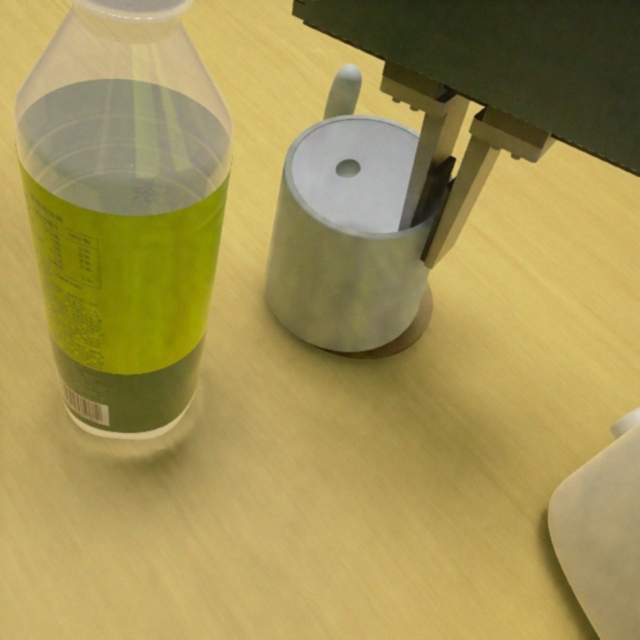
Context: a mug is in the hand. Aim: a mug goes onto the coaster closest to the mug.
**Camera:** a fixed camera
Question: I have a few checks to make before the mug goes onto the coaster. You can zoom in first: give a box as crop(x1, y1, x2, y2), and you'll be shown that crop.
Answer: crop(100, 0, 490, 390)
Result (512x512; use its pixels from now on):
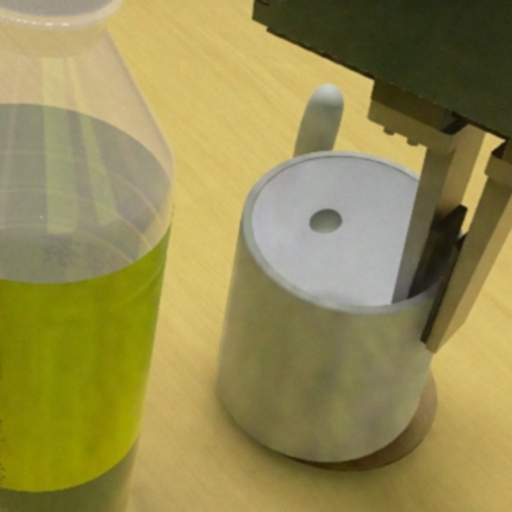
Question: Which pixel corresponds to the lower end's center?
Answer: [318, 374]
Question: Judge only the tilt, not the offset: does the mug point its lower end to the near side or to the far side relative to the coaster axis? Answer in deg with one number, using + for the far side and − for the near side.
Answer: 6.8
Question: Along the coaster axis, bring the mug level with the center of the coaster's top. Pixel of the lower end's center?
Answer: [314, 384]
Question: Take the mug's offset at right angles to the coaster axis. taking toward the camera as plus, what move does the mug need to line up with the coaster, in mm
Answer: -9.7 mm
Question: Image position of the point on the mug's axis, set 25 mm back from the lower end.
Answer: [327, 339]
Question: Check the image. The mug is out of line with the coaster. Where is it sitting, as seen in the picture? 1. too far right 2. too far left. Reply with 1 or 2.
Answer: 2
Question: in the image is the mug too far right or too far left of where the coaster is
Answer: too far left
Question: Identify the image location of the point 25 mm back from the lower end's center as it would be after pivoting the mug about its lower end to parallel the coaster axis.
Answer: [334, 335]
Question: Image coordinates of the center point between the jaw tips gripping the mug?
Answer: [426, 322]
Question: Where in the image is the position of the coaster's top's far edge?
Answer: [358, 302]
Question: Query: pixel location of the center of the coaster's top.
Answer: [330, 373]
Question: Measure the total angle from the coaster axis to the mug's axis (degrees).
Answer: 8.3
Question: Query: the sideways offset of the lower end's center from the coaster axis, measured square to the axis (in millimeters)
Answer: 10.7
